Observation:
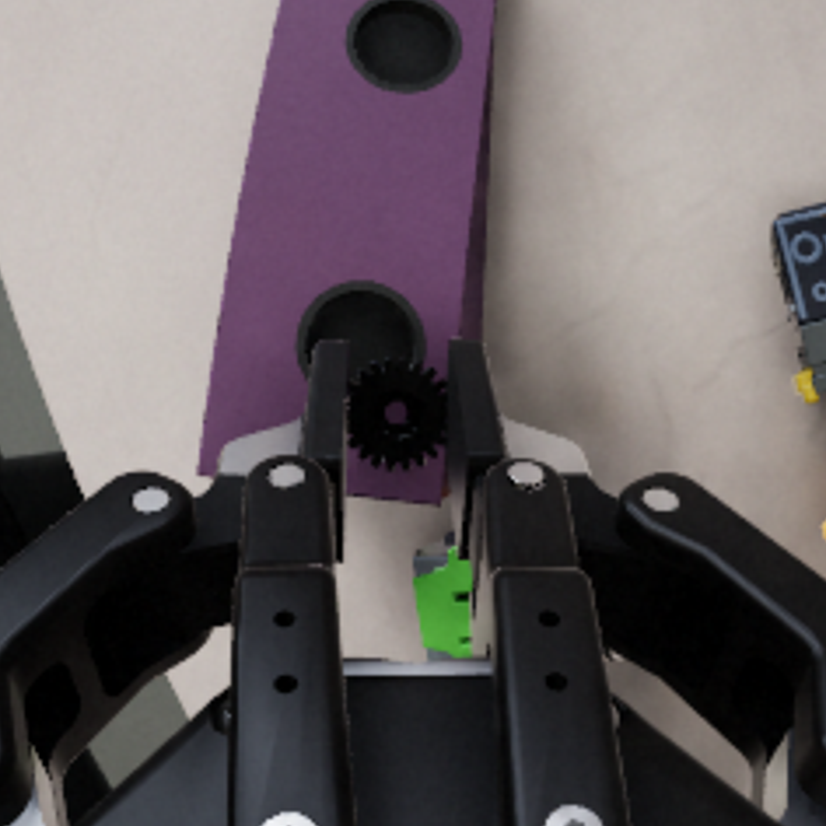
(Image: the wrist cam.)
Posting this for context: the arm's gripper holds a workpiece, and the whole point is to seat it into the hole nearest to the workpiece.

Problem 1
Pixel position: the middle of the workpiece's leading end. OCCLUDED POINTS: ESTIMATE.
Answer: [395, 411]
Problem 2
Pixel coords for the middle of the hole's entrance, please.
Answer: [361, 344]
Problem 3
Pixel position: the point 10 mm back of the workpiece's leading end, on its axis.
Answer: [397, 413]
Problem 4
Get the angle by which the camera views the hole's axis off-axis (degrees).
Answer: 9.2°
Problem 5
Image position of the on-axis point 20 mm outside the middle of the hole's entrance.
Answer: [365, 329]
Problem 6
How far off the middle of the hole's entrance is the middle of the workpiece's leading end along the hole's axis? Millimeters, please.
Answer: Can't tell exactly from nearly end-on: roughly 14 to 34 mm. A look from the side would settle it.
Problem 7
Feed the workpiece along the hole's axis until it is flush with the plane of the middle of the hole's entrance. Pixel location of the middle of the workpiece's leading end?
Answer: [388, 417]
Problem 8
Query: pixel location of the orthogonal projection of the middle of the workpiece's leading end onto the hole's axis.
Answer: [365, 330]
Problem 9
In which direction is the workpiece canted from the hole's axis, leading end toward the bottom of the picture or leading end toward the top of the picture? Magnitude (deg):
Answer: Up, 6.7°
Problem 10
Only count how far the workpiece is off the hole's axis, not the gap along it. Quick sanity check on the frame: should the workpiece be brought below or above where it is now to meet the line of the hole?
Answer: Above
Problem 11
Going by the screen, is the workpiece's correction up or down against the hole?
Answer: The correction is up on the screen.
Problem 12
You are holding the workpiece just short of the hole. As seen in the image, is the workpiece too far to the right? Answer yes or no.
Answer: Yes
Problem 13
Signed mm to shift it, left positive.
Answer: 6.2 mm
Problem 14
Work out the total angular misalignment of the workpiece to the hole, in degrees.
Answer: 7.2°
